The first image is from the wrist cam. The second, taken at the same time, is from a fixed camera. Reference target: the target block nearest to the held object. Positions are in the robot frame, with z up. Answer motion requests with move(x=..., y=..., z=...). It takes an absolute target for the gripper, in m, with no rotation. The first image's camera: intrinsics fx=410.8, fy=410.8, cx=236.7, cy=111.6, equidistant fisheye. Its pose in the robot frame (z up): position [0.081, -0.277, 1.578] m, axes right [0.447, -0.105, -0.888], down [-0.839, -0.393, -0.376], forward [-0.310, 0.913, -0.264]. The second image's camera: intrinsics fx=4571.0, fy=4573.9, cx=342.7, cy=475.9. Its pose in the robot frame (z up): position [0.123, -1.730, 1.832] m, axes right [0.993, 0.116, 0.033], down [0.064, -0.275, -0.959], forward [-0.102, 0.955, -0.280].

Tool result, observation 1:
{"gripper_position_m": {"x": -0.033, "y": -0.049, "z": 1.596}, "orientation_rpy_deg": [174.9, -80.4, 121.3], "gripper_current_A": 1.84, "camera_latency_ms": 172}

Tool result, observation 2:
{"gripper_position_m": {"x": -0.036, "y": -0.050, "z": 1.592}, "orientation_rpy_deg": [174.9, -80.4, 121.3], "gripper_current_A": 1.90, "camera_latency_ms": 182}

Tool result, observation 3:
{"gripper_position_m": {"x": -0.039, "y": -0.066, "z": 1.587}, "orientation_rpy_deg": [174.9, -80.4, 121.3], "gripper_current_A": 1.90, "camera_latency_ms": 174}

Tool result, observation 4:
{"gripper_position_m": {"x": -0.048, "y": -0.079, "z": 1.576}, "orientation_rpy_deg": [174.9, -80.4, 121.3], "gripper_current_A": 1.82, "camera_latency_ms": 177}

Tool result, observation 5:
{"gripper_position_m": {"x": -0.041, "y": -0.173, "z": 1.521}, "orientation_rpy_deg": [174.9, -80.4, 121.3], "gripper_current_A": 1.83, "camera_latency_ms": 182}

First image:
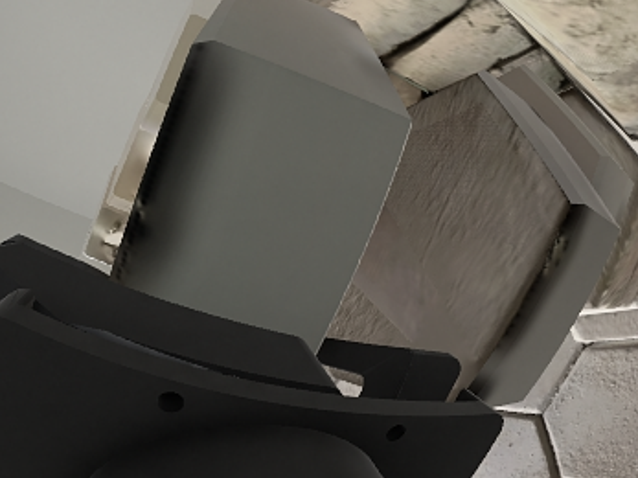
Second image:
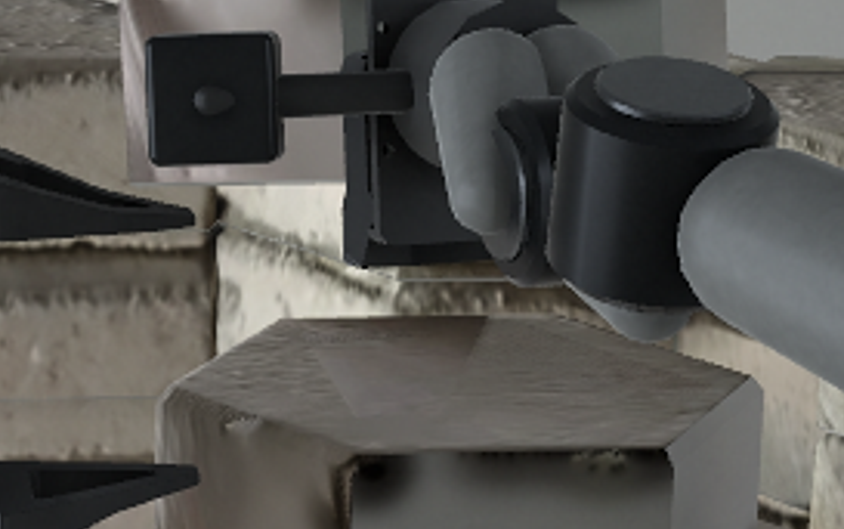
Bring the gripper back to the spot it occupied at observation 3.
move(x=-0.039, y=-0.066, z=1.587)
